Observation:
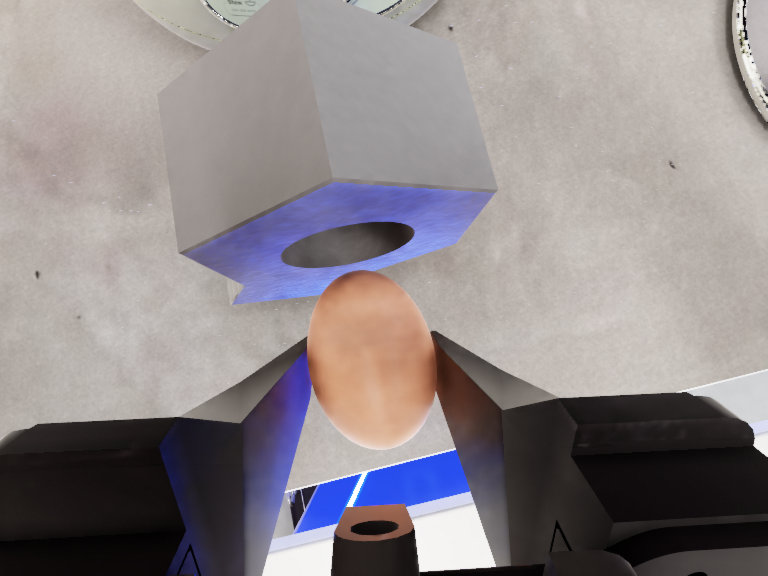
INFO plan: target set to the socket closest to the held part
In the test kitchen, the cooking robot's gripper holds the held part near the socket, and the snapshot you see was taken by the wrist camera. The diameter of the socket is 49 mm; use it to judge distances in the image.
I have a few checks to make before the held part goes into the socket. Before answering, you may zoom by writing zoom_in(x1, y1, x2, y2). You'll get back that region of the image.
zoom_in(120, 160, 510, 550)
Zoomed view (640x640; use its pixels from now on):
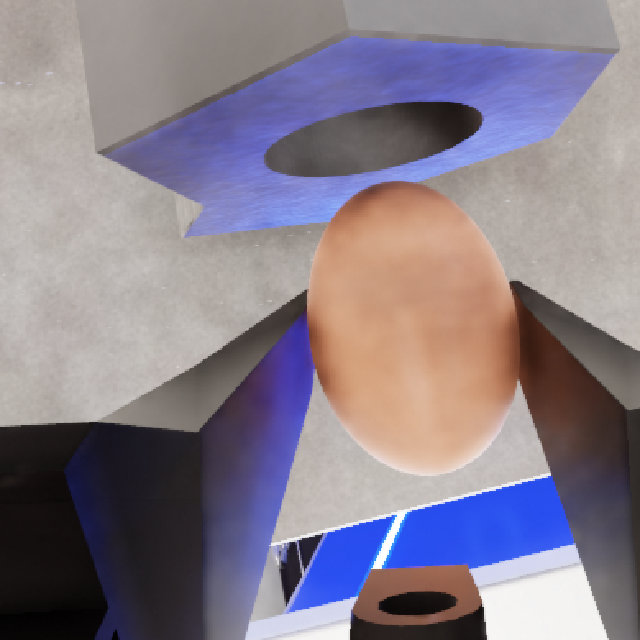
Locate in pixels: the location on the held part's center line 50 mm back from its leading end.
(433, 414)
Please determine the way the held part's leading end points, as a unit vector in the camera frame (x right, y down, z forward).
[-0.21, -0.98, -0.03]
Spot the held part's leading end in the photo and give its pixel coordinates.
(382, 182)
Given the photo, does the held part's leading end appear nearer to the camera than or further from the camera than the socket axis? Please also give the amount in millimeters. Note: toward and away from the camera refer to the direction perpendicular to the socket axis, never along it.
nearer, 7 mm
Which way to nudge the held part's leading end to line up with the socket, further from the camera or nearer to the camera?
further
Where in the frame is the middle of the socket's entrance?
(376, 144)
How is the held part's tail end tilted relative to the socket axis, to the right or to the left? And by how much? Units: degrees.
0 degrees
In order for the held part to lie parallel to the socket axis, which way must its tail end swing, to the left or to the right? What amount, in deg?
0 degrees
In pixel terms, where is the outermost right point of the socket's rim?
(482, 123)
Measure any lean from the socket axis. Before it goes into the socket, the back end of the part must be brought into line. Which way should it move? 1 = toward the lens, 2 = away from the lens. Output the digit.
1
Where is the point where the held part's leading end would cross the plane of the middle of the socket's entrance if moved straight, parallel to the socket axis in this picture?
(372, 135)
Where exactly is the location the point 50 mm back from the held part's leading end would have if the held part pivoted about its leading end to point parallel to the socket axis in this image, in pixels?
(433, 427)
